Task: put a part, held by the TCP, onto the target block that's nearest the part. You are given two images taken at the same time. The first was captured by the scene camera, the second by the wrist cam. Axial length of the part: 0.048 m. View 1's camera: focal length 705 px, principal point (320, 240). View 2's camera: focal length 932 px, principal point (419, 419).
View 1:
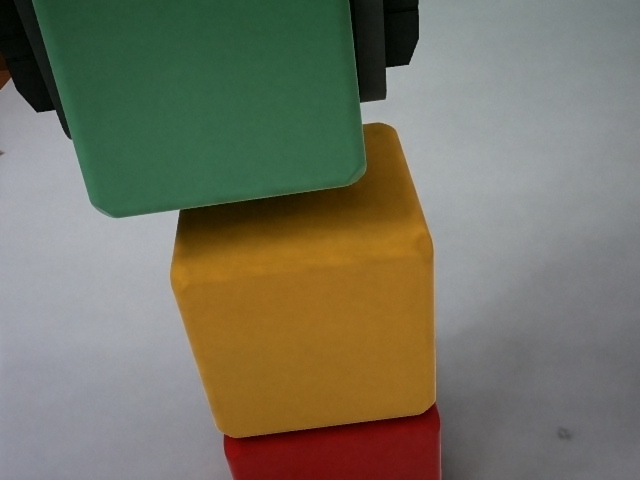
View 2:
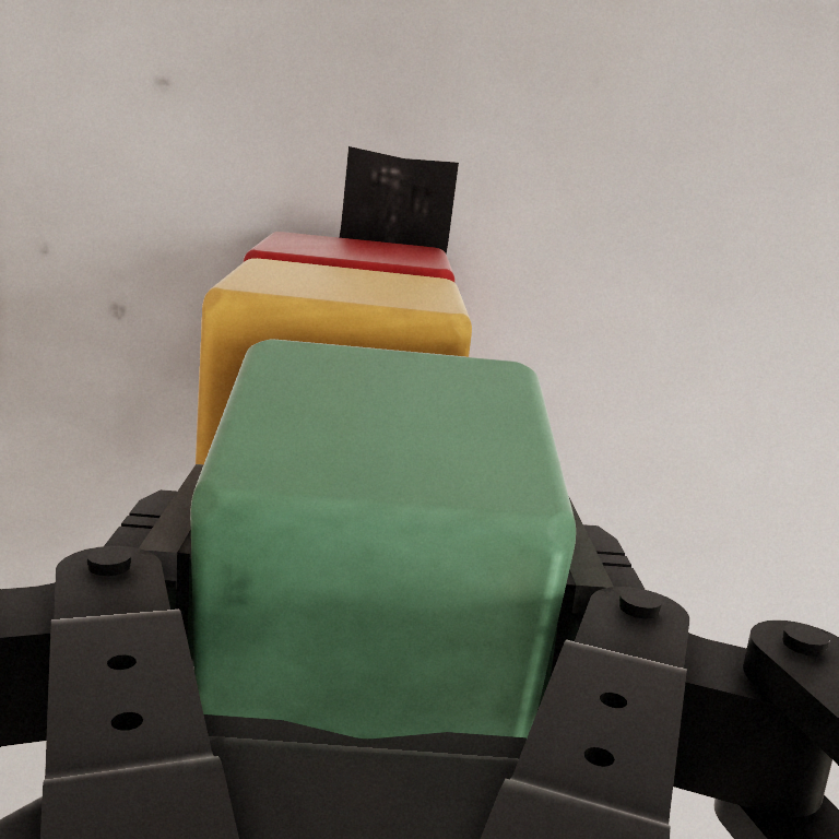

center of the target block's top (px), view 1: (294, 186)
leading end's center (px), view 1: (238, 162)
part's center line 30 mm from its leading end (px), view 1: (209, 7)
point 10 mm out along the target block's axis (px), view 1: (287, 142)
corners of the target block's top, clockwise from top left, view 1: (188, 143), (392, 116), (433, 241), (166, 276)
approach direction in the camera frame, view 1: [0.11, 0.79, 0.61]
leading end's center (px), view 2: (383, 468)
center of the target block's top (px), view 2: (327, 434)
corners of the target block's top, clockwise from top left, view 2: (202, 291), (473, 320), (441, 564), (191, 541)
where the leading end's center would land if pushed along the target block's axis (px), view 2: (383, 458)
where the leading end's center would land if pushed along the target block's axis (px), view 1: (242, 183)
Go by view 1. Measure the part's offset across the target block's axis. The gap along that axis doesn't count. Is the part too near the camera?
No
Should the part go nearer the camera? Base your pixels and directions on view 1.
Yes
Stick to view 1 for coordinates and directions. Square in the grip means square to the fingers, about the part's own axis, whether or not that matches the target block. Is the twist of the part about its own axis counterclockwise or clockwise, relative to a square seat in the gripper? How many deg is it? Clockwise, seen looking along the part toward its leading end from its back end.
clockwise, 0.6°
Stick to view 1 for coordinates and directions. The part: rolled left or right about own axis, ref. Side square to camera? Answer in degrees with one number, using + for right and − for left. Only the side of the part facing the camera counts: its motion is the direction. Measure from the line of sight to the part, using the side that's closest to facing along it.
-6.1
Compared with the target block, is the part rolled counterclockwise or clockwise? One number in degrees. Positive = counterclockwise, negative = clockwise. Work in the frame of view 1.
0.7
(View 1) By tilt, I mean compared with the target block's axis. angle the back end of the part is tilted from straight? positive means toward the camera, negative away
-12.3°
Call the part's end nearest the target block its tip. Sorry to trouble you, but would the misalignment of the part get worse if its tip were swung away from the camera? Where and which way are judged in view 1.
No
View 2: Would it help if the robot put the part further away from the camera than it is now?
No
